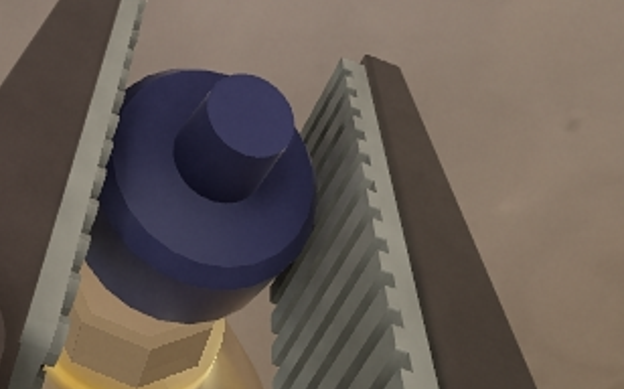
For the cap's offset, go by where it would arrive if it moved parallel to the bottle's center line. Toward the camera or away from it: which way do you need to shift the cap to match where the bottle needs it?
Toward
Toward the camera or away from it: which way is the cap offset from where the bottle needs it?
Away
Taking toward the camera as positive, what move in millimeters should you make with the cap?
3.9 mm
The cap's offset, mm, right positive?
1.6 mm
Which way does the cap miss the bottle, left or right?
right
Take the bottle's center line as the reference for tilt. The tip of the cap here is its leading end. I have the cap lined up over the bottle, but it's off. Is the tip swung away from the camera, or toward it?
Away from the camera.
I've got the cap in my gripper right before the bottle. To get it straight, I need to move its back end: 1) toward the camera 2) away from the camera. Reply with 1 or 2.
2
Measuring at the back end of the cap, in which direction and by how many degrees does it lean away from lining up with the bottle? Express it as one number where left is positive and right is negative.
-9°
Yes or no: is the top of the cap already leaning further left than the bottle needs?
no
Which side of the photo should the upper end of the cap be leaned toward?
The left.
